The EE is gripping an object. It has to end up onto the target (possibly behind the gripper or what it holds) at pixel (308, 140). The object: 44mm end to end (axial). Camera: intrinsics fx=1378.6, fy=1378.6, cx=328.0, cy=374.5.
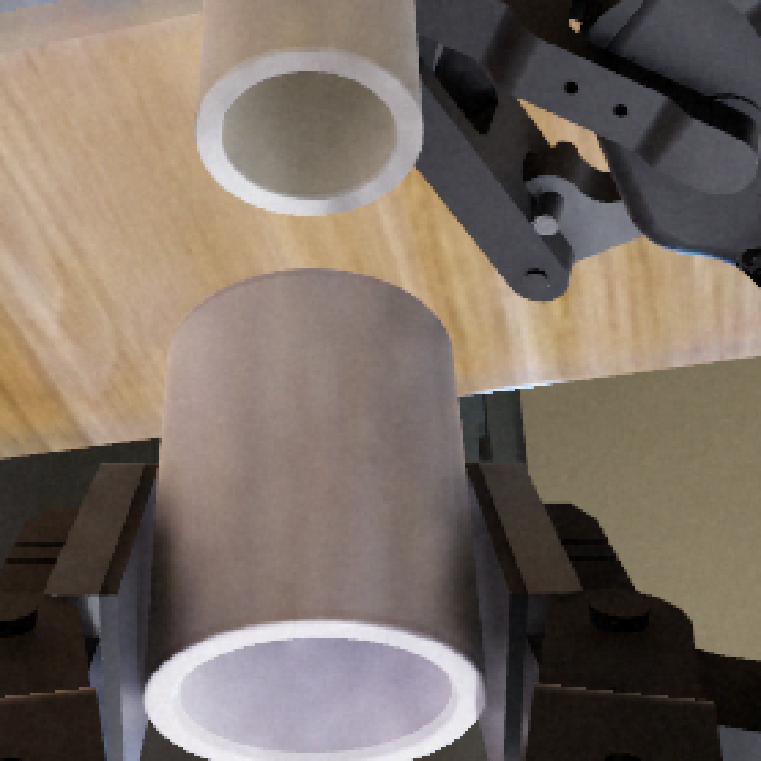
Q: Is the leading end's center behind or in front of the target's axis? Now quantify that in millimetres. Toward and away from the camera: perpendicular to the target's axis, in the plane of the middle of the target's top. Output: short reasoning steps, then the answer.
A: Leading end at [310, 364], target at [308, 140]
Gap along the axis ≈ 20.6 mm
Pushed straight on, it lands at [310, 233]
Its miss has a component of 92.8 px away from the viewer
Scale that way ≈ 5.64 px/mm
Offset = 92.8 / 5.64 = 16.5 mm
Answer: behind, 16.5 mm
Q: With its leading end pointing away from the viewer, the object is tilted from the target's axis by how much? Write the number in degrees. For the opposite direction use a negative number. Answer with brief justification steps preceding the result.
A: If it were straight, the object would be seen about 54° from end-on
It's seen about 51° from end-on
Its rear end leans 54 - 51 = 3° toward the viewer, so its leading end points away from the viewer
Answer: 3
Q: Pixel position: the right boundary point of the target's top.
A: [423, 141]
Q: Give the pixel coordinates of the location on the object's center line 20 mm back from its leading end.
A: [312, 505]
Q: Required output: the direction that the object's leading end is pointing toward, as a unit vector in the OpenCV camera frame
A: [-0.02, -0.78, 0.63]
